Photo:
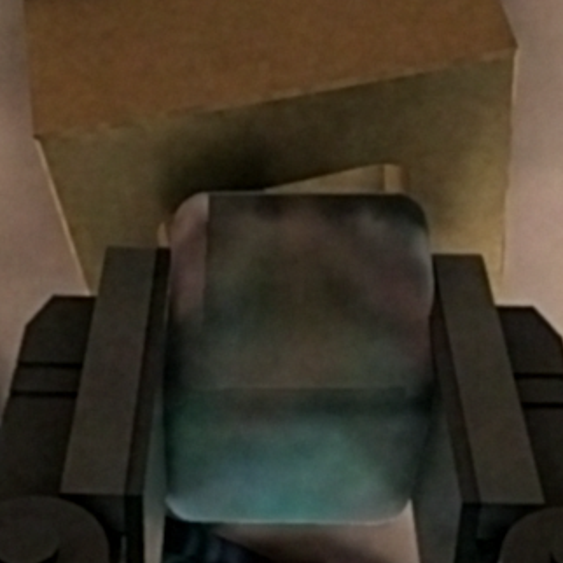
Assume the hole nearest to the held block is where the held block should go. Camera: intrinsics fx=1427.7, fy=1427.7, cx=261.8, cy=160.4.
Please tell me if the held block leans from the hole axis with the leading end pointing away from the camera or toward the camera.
away
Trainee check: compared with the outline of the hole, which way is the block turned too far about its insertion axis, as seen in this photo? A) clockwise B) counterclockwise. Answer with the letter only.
A
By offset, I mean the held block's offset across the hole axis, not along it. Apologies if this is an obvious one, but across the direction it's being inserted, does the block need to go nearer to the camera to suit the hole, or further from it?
further
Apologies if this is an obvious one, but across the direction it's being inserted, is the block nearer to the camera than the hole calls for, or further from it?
nearer
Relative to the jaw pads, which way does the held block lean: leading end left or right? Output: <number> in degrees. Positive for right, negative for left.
+0.1
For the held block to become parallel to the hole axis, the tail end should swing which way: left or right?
right
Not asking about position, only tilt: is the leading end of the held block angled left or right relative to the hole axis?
right
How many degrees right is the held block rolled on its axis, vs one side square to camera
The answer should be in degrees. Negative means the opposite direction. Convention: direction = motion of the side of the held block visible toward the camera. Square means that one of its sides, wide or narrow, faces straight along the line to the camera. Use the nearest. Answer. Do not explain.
+3.7
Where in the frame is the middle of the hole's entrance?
(290, 263)
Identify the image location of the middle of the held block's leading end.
(293, 256)
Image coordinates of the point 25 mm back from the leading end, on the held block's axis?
(294, 466)
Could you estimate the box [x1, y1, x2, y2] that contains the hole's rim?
[148, 158, 413, 355]
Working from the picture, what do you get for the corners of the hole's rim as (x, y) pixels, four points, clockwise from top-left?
(148, 206), (410, 158), (413, 312), (186, 355)
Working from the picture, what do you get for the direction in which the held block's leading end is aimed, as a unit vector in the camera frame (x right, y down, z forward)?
[0.01, -0.76, 0.65]
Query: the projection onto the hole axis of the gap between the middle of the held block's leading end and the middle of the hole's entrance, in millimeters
4.6 mm
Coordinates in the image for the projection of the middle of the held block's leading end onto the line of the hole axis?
(297, 296)
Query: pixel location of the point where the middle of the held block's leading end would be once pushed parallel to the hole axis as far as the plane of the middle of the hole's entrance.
(286, 222)
